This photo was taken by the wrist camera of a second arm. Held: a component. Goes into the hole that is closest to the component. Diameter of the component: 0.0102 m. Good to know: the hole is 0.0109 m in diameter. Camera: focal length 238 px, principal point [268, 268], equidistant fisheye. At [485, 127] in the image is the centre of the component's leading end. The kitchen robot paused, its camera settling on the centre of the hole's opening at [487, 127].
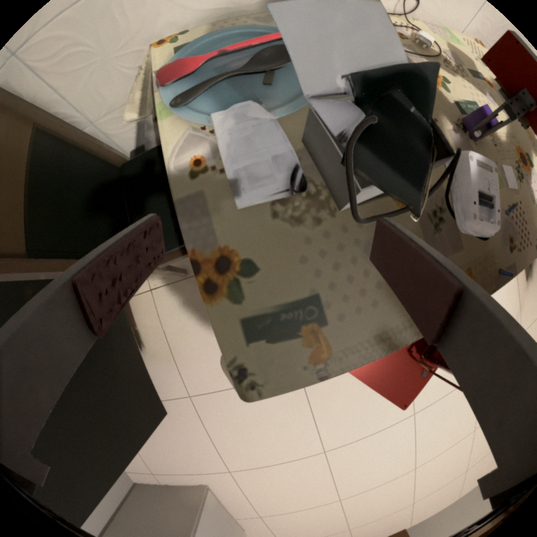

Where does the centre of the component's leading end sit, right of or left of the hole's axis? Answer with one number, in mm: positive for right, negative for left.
-1.7
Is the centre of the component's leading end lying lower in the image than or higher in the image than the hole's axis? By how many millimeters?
Can't tell exactly from this view: probably between 1.0 mm lower and 12.0 mm lower. A closer look or another angle would help.
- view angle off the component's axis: 29 degrees
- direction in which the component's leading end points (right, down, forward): [0.82, -0.57, -0.02]
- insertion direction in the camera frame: [0.84, -0.55, 0.01]
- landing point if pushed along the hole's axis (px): [485, 127]
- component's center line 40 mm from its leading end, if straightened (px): [477, 132]
